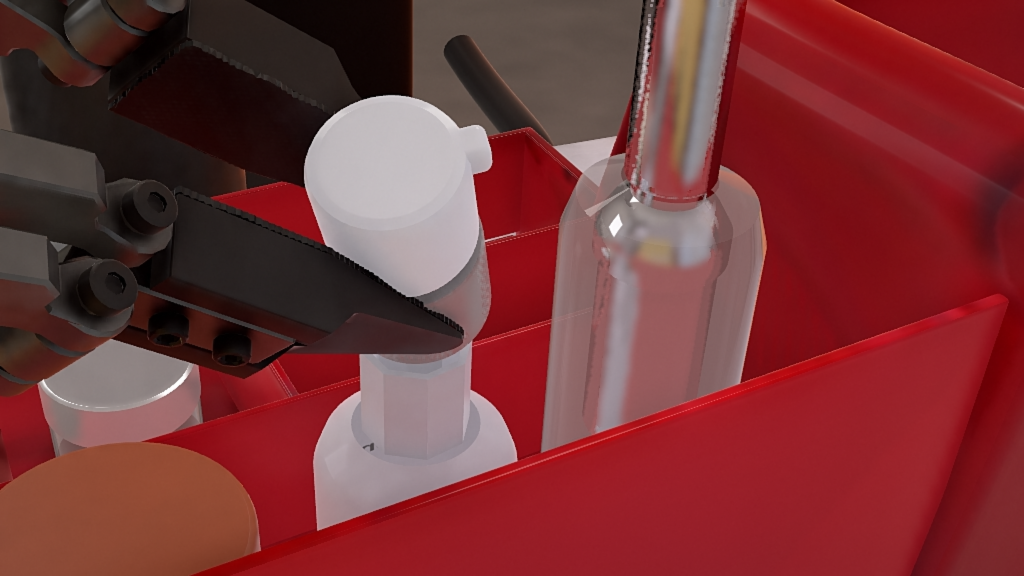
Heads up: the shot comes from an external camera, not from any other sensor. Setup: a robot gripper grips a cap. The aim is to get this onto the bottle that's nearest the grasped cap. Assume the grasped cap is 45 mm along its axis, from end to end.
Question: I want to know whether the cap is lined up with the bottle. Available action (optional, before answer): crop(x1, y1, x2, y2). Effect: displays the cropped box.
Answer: crop(170, 0, 640, 470)
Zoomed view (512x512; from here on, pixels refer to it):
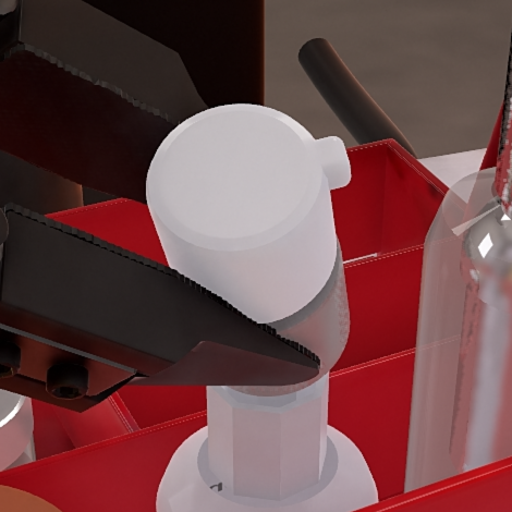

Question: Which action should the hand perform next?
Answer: Tilt the cap's top 6.4° right and 27.2° to the far side, pivoting on its bottom. Then push it straight on.
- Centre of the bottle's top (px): (268,374)
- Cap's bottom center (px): (272,327)
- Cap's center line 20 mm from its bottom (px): (257,266)
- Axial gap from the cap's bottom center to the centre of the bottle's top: 9 mm
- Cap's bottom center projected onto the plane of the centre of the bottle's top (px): (271,373)
